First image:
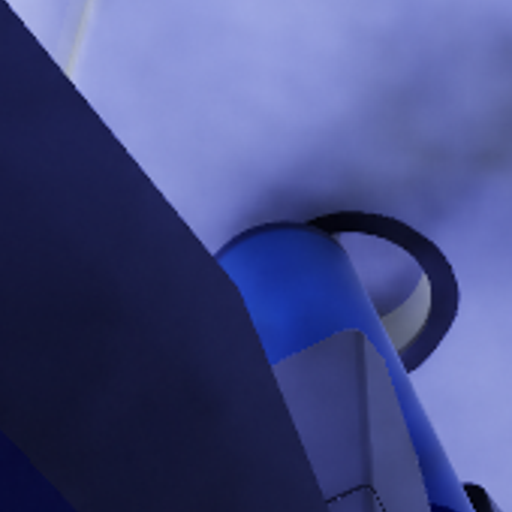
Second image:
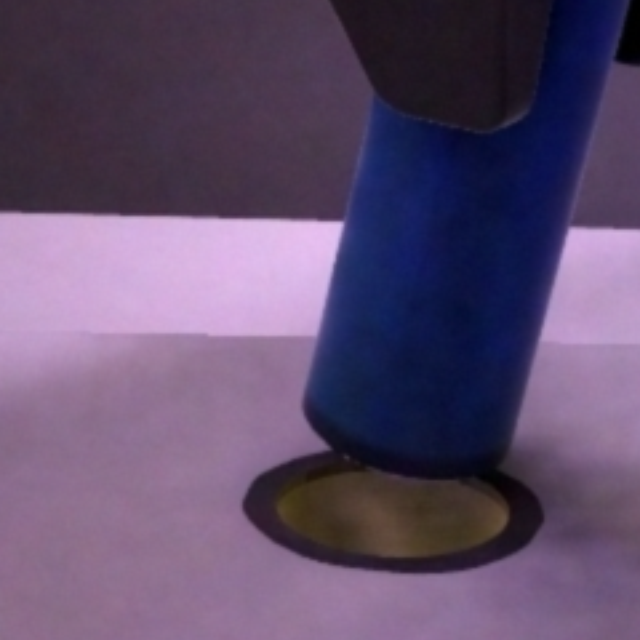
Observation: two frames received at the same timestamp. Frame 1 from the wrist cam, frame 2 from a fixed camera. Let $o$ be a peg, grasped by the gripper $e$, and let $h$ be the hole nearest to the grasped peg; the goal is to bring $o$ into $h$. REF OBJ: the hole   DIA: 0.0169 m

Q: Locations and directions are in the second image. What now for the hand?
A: Swing the peg's back end 9° left and 7° away from the camera, pivoting on its leading end. Shift the peg 0.6 mm left and 8.1 mm towards the camera. Then guide it straight in.
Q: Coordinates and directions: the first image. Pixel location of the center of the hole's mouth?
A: [347, 303]
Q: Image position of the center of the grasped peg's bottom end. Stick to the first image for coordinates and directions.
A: [276, 291]
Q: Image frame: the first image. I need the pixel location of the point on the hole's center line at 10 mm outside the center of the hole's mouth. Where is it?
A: [352, 362]
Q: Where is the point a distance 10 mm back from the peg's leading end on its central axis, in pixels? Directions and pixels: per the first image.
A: [296, 340]
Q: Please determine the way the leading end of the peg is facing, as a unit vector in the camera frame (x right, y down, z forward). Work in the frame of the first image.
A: [-0.18, -0.43, 0.88]
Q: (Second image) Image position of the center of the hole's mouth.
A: [393, 507]
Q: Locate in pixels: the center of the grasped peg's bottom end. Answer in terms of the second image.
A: [405, 426]
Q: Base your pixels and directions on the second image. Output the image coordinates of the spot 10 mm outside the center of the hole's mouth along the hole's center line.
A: [399, 382]
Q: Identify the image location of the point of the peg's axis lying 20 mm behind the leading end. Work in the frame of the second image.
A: [463, 196]
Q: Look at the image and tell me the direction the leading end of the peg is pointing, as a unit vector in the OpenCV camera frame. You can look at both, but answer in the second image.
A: [-0.25, 0.84, 0.48]
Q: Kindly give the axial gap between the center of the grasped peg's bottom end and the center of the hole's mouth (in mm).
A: 2.9 mm
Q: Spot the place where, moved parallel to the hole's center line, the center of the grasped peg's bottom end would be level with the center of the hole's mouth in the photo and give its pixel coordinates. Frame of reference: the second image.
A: [403, 462]
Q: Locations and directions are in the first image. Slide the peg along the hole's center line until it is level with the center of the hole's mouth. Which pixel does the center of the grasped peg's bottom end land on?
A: [275, 274]
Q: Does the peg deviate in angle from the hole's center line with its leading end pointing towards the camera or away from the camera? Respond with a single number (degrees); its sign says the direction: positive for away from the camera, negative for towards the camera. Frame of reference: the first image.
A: 6
